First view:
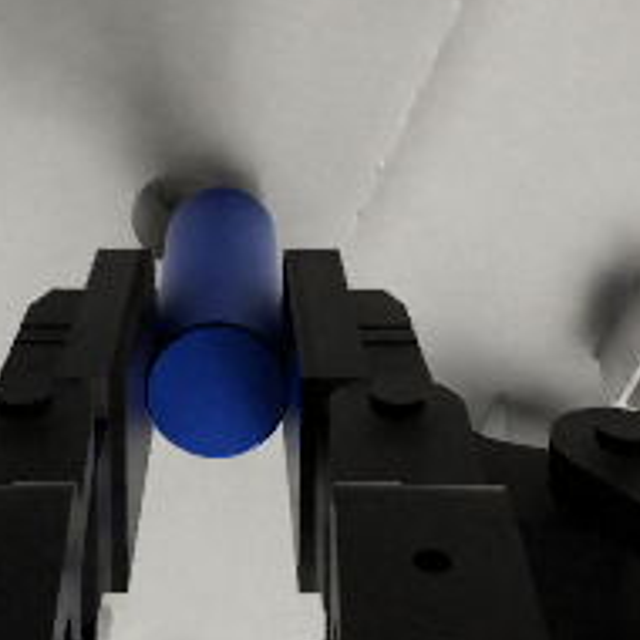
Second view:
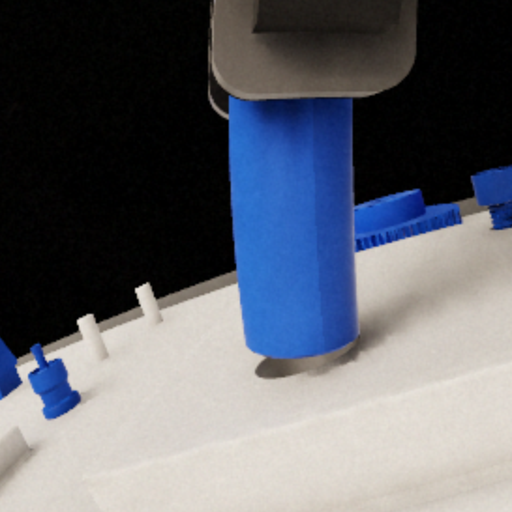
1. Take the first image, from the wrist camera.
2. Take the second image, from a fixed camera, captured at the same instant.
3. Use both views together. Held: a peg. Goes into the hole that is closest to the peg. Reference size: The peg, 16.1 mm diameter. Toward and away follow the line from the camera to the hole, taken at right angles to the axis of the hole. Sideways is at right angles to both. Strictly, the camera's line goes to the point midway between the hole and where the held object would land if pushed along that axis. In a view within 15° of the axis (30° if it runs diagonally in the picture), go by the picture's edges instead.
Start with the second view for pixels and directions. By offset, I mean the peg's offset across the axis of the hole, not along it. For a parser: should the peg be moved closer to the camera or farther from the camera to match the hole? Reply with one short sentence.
It should be moved farther from the camera.
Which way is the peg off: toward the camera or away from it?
Toward the camera, 5.6 mm.
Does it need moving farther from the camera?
Yes.
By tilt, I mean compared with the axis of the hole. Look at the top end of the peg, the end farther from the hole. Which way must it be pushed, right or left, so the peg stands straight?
Left
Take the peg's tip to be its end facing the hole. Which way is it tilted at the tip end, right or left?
left
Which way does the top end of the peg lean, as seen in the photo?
Right
